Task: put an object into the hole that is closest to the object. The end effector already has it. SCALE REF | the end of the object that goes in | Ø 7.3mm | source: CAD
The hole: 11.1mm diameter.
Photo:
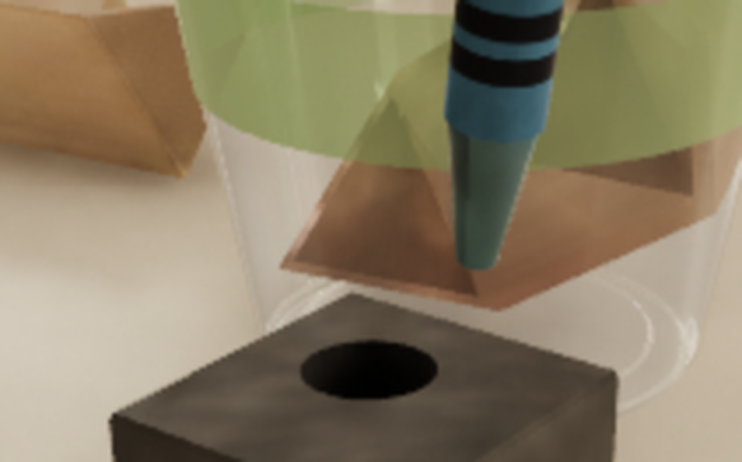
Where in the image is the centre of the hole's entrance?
[368, 369]
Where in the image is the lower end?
[475, 262]
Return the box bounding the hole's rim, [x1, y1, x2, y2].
[299, 340, 438, 400]
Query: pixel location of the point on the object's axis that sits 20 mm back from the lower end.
[506, 26]
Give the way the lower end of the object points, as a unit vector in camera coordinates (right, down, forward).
[-0.08, 0.76, 0.65]
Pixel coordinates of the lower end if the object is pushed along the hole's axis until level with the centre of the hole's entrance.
[474, 348]
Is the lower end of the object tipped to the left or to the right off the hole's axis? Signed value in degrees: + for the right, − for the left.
-6
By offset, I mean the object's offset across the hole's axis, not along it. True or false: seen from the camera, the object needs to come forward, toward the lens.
True
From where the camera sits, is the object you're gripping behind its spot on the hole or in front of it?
Behind
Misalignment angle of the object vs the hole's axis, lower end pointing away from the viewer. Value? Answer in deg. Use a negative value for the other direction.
9
